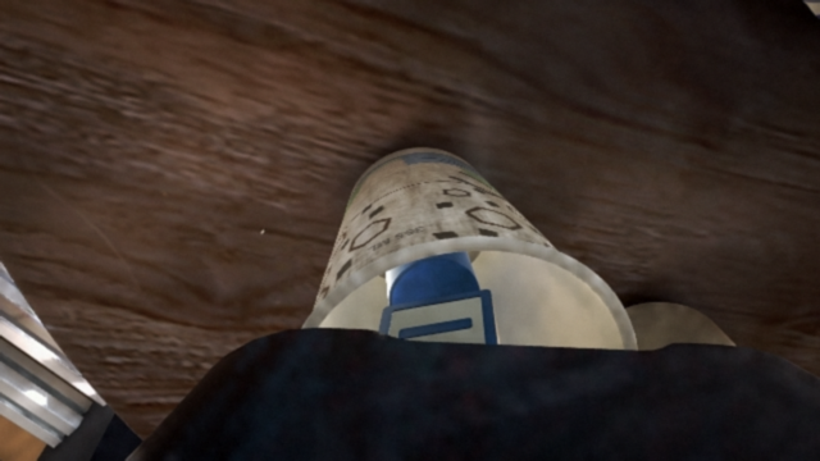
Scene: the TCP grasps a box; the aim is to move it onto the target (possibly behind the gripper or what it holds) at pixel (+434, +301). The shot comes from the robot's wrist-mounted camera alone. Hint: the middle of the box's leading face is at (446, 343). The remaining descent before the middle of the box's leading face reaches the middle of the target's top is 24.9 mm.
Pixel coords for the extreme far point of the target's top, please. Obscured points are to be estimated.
(443, 339)
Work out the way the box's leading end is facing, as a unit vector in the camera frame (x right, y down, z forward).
[0.02, -0.44, 0.90]
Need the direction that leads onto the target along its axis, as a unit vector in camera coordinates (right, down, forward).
[-0.08, -0.42, 0.90]
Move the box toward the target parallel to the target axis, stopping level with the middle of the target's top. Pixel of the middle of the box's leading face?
(435, 296)
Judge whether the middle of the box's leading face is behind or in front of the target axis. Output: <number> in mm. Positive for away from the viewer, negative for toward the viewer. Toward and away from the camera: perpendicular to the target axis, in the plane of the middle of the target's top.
-1.8
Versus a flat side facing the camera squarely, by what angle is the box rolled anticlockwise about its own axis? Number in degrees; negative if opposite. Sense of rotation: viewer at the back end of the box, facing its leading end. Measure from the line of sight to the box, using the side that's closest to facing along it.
7.2
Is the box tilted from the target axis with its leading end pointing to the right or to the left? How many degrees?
Right, 5.9°
